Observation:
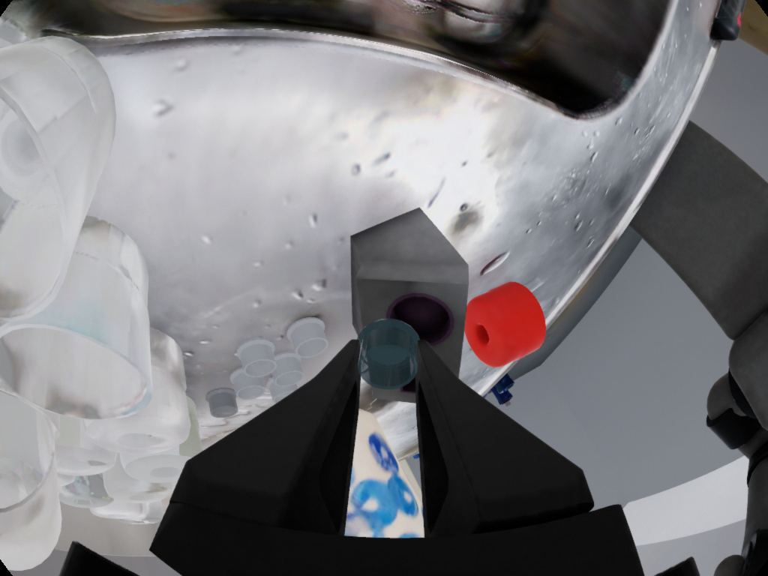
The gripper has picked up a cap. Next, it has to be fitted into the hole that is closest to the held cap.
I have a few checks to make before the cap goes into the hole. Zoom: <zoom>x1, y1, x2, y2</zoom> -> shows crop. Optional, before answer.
<zoom>320, 260, 480, 420</zoom>
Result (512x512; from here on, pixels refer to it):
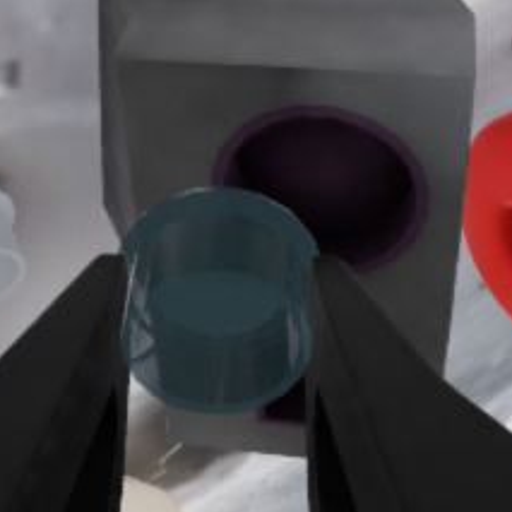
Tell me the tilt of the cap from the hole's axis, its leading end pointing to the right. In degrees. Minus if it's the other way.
-9
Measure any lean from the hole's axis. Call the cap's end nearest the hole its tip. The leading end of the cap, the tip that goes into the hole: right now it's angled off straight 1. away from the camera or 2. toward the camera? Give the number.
1
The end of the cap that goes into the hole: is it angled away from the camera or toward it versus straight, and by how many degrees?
Away from the camera, 9°
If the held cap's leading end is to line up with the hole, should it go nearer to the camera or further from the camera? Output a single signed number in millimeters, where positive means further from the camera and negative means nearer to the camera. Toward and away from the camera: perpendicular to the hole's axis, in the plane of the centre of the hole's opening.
1
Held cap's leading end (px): (219, 270)
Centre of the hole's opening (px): (319, 196)
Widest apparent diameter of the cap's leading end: 207 px
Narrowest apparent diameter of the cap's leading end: 165 px
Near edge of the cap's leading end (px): (235, 183)
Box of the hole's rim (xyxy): [223, 116, 416, 268]
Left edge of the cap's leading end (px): (116, 254)
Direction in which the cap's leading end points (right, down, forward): [0.03, -0.45, 0.89]
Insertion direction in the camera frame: [0.21, -0.54, 0.82]
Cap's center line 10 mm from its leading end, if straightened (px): (199, 334)
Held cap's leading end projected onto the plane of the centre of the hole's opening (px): (246, 175)
